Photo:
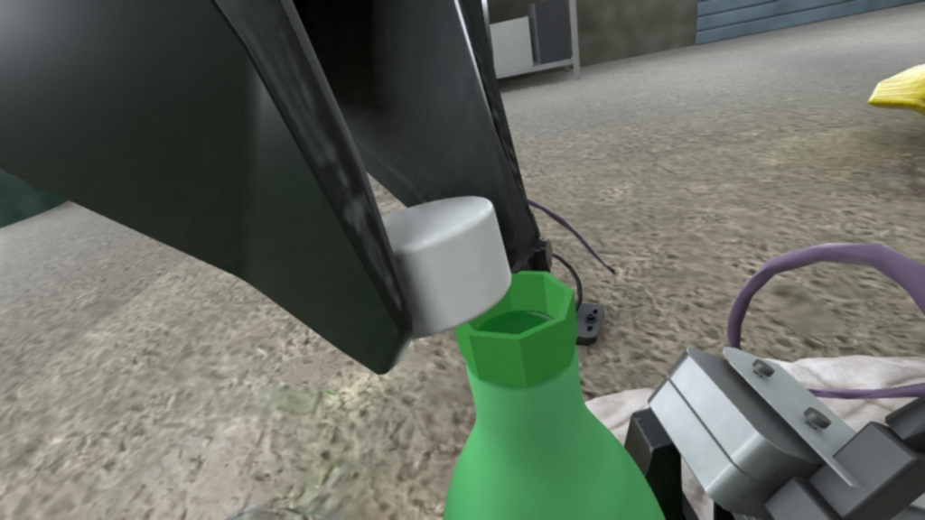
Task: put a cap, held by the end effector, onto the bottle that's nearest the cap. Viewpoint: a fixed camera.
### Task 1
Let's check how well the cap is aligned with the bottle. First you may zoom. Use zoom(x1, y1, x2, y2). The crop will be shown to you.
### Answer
zoom(250, 100, 670, 520)
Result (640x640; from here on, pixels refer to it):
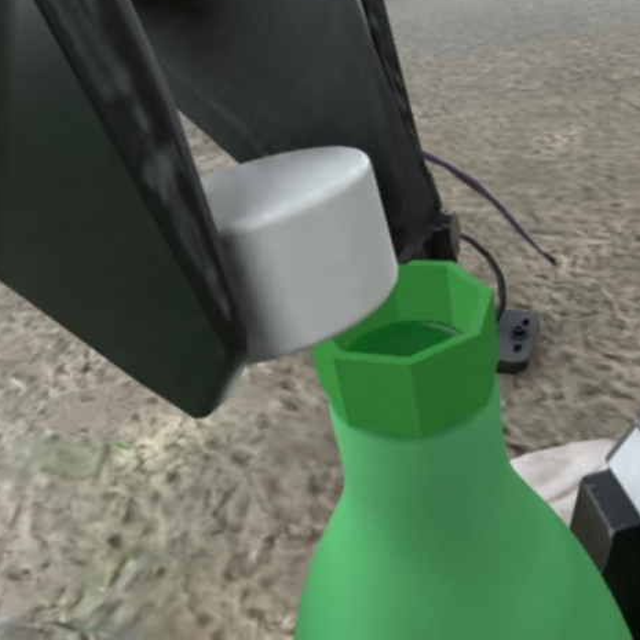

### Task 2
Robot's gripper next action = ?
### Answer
Tilt the cap's back end 4 degrees to the right and 8 degrees toward the viewer, pivoting on its lower end. Shift the cap 14.4 mm to the right and 2.5 mm away from the viewer. Then push it straight on.
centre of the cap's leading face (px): (280, 301)
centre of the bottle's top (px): (397, 305)
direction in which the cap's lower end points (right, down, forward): [0.27, 0.90, 0.33]

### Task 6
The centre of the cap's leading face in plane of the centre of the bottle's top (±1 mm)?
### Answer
no
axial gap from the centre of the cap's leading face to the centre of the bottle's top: 5.9 mm
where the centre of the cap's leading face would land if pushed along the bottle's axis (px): (290, 339)
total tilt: 9 degrees
